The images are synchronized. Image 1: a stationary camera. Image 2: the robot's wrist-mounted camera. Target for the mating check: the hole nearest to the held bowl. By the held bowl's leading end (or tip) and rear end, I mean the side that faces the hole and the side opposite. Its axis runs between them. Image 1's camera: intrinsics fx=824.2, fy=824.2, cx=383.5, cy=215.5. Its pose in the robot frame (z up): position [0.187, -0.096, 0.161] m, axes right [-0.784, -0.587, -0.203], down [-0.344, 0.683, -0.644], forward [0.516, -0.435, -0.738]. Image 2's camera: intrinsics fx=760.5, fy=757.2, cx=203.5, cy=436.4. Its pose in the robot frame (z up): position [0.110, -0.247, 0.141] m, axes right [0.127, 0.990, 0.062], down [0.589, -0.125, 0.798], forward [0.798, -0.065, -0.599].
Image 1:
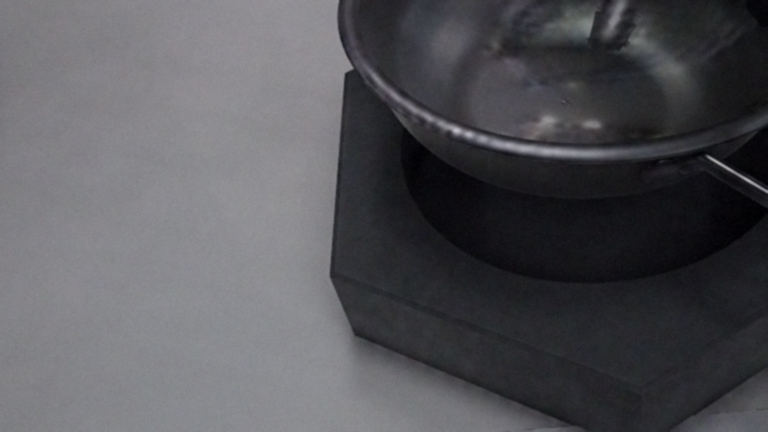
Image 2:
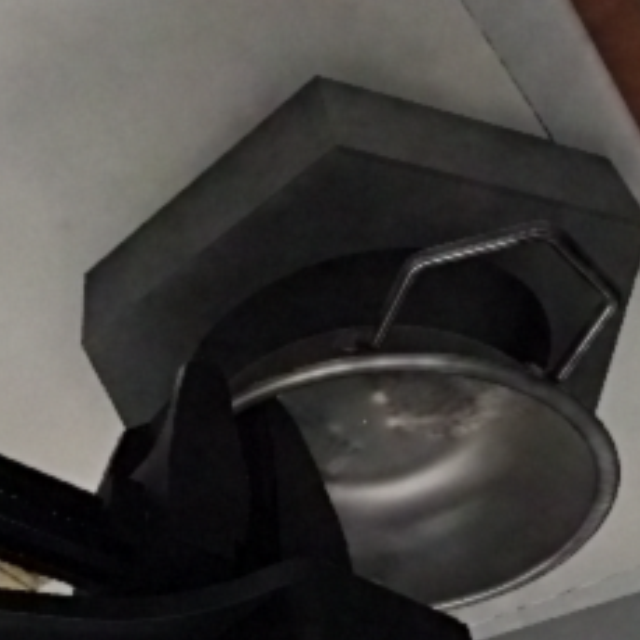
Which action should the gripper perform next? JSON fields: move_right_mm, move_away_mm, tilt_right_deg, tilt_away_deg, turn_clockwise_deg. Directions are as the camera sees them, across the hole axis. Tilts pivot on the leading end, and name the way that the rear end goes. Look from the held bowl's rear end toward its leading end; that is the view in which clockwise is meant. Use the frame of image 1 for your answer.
{"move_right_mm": 4.1, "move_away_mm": -3.2, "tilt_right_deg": -6, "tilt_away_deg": -3, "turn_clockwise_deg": 0}
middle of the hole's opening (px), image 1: (586, 128)
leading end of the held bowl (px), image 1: (567, 104)
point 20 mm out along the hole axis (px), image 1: (584, 60)
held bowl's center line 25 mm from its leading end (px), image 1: (575, 10)
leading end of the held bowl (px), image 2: (361, 419)
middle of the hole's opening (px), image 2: (362, 391)
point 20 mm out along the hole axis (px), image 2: (378, 458)
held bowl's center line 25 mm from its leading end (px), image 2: (371, 503)
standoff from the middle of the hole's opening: 4.7 mm
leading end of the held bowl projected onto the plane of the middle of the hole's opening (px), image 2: (358, 405)
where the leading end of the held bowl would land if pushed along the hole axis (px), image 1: (567, 119)
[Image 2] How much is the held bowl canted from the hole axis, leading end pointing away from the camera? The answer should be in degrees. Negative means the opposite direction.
5
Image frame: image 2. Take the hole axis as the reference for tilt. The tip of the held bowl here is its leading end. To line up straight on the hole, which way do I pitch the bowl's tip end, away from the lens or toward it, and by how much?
Toward the lens, 5°
